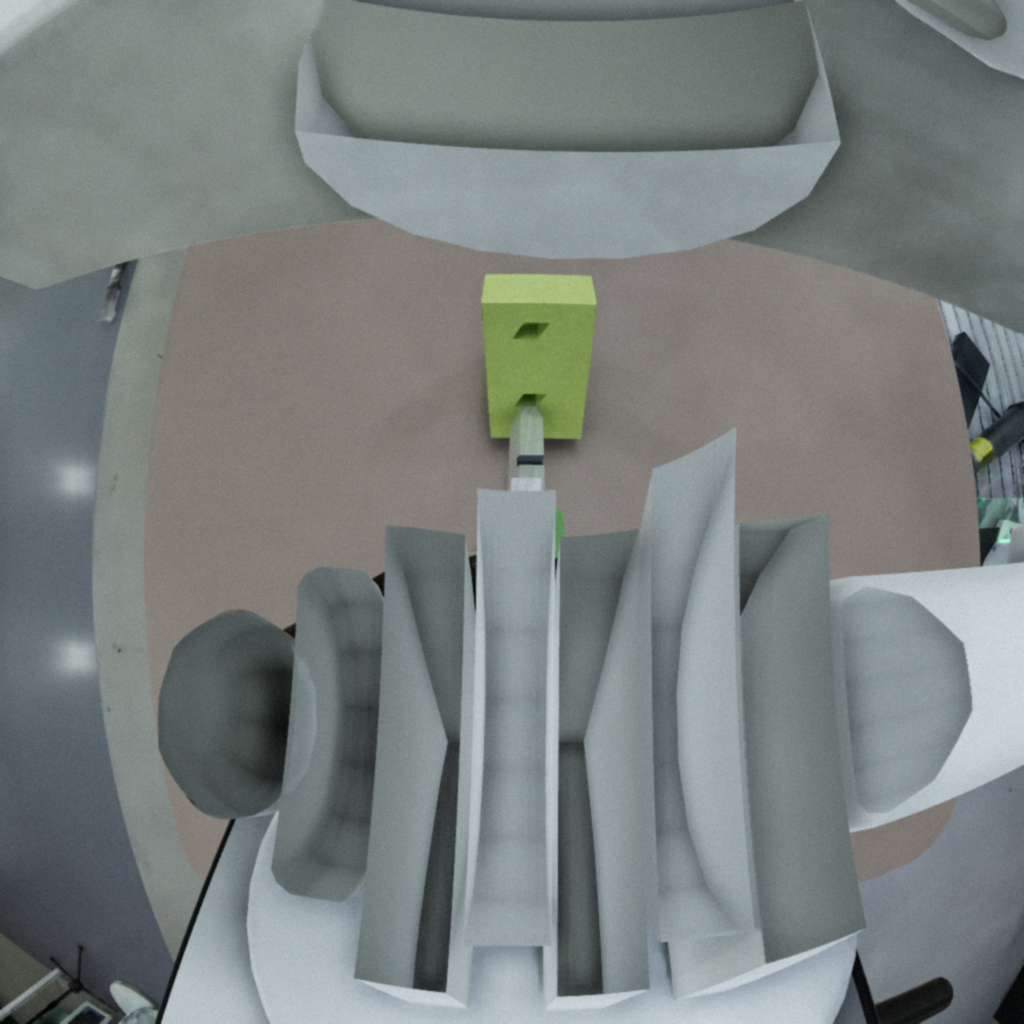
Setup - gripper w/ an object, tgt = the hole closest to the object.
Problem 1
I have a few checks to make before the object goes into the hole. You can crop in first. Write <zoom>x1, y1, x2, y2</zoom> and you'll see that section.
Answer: <zoom>420, 370, 560, 510</zoom>
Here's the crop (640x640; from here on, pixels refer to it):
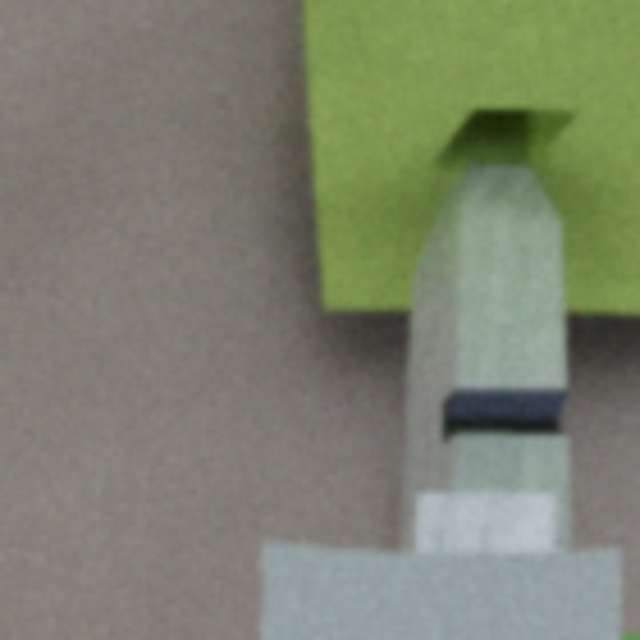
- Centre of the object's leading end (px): [486, 178]
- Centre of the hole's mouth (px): [502, 140]
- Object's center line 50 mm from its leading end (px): [484, 510]
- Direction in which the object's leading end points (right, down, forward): [0.03, -0.75, 0.66]
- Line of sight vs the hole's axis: 43 degrees
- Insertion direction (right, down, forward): [0.03, -0.82, 0.57]
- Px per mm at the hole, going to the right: 9.5
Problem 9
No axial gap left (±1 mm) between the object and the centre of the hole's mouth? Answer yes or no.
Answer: Yes
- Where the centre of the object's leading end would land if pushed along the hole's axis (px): [486, 173]
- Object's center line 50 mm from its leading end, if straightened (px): [481, 554]
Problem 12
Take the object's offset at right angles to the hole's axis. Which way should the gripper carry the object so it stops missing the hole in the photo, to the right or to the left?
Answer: It should carry it to the right.
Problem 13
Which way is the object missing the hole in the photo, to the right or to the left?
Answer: It's missing it to the left.
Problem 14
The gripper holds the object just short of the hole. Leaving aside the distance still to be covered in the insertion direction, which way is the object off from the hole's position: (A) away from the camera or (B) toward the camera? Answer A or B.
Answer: A
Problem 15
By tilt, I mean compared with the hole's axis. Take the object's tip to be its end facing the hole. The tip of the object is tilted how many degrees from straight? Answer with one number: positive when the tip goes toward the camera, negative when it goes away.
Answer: -7°
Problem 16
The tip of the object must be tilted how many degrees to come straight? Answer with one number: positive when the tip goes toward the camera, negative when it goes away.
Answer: +7°
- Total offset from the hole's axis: 5 mm
